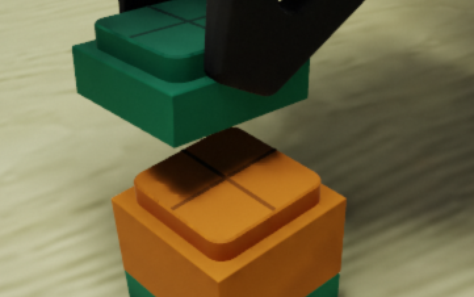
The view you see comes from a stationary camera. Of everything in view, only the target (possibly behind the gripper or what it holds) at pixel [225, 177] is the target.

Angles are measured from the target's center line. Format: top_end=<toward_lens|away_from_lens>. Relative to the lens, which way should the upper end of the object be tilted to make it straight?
top_end=toward_lens
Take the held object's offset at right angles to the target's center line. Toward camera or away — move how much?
15 mm toward the camera.
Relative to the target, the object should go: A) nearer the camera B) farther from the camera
A
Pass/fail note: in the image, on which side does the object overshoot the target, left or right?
Left
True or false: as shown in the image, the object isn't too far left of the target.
False
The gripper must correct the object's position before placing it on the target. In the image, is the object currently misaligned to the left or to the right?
To the left
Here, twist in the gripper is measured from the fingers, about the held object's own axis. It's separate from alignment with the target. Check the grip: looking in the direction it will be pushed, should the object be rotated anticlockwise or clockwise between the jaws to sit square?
It should be rotated clockwise between the jaws.
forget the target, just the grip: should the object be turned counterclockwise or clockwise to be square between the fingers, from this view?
clockwise
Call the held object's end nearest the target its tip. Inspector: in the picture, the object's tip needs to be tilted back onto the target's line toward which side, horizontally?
Right
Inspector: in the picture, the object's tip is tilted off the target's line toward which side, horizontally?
Left
